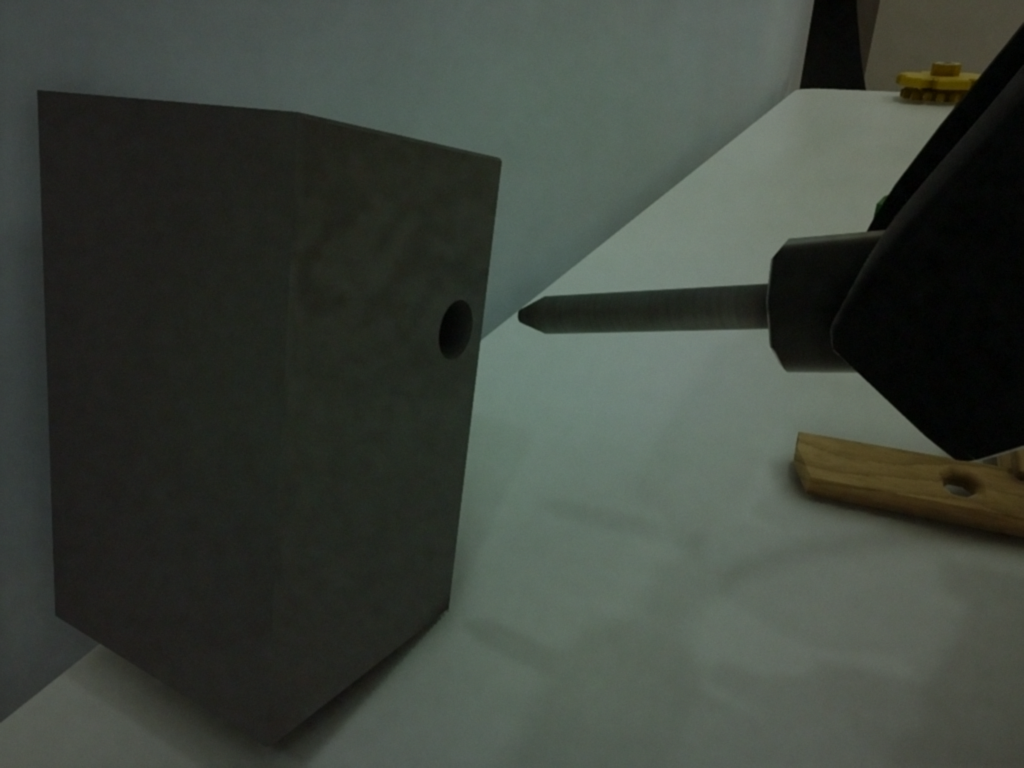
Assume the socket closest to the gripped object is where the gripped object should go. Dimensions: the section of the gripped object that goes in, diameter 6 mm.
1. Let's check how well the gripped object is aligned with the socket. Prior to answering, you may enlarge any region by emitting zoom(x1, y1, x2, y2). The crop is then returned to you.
zoom(410, 70, 780, 440)
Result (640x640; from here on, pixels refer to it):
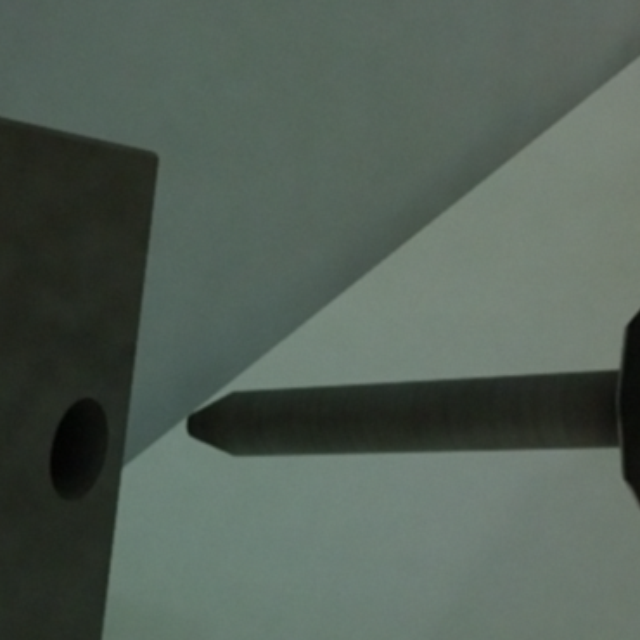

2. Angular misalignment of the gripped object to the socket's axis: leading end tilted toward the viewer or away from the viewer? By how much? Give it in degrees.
Away, 6°

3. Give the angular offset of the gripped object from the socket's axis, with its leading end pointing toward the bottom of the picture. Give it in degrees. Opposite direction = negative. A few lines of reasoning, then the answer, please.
Leading end at (189, 425)
30 mm back along its center line: (509, 413)
If it were straight, that would be at (509, 494)
The difference has a component of 77.2 px toward the top of the picture
At about 12.44 px/mm, that's 77.2 / 12.44 = 6.2 mm
Its tail end leans asin(6.2 / 30) = 12° that way, so its leading end points toward the bottom of the picture
Answer: 12

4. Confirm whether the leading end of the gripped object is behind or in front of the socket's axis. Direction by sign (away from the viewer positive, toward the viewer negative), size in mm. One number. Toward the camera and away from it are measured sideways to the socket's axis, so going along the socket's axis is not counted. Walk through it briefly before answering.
Leading end at (189, 425), socket at (80, 449)
Gap along the axis ≈ 12.2 mm
Pushed straight in, it lands at (80, 402)
Its miss has a component of 9.8 px toward the viewer
Scale that way ≈ 5.37 px/mm
Offset = 9.8 / 5.37 = 1.8 mm
Answer: -1.8

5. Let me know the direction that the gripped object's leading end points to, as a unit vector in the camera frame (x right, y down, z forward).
[-0.84, -0.02, 0.54]

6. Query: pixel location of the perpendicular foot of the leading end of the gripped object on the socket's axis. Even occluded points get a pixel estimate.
(187, 475)
